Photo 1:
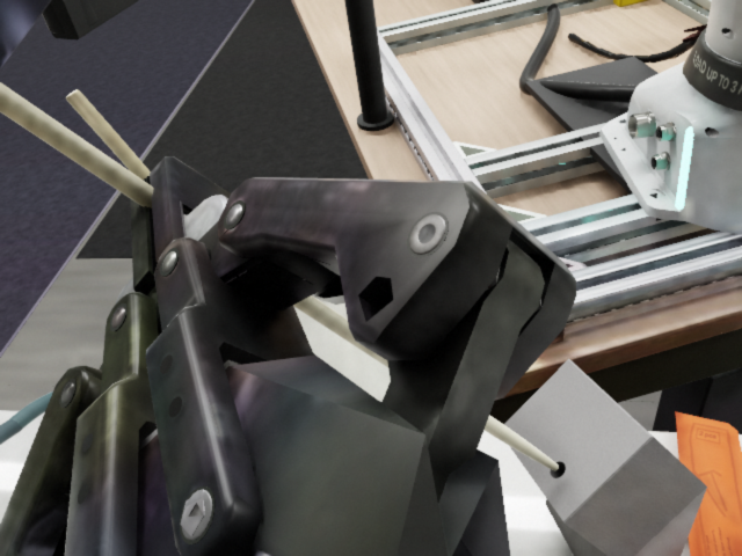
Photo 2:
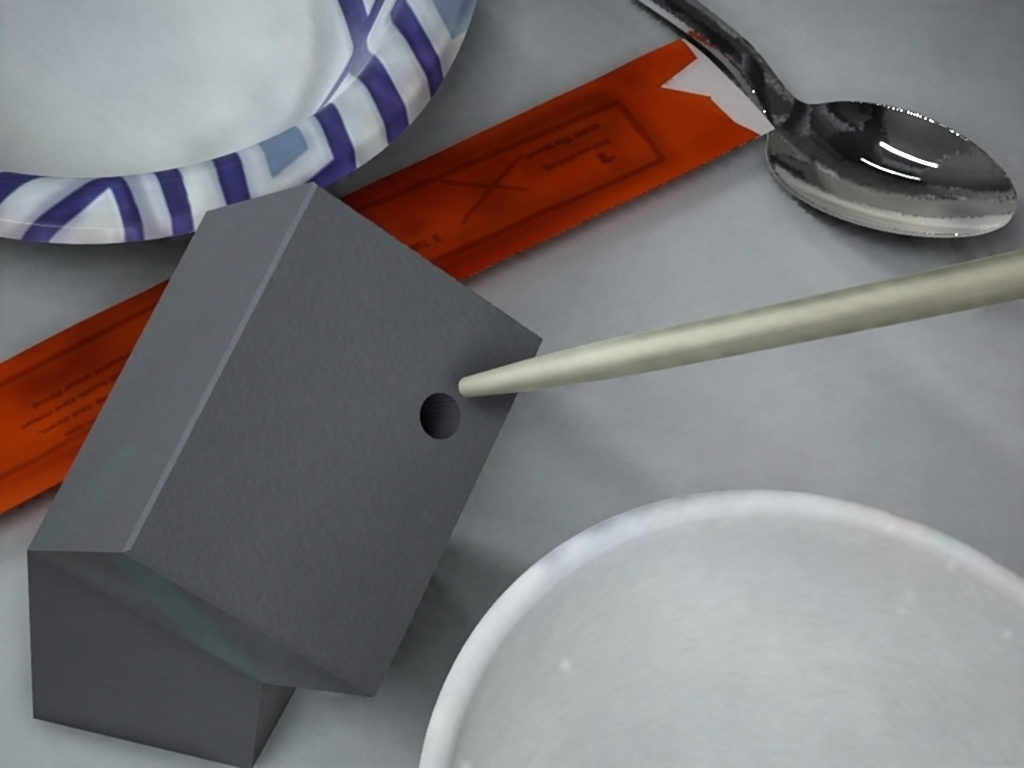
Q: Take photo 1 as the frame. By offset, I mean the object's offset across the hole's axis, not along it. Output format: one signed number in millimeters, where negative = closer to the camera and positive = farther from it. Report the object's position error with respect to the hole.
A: -3.9
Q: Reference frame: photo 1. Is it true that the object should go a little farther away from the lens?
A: Yes
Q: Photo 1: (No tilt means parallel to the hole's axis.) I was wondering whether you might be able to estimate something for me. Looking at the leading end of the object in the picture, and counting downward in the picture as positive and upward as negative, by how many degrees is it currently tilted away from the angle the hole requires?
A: -3°
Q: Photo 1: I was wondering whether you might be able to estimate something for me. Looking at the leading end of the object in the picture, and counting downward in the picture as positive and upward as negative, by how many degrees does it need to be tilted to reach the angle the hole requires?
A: +3°
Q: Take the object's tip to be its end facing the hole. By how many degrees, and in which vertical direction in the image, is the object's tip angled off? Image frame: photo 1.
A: 3° up
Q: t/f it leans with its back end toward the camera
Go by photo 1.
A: true
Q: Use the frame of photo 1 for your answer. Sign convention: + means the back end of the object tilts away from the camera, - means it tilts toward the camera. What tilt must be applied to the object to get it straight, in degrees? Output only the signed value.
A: +6
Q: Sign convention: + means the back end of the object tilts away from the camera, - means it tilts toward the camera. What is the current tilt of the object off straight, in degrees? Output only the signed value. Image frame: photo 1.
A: -6
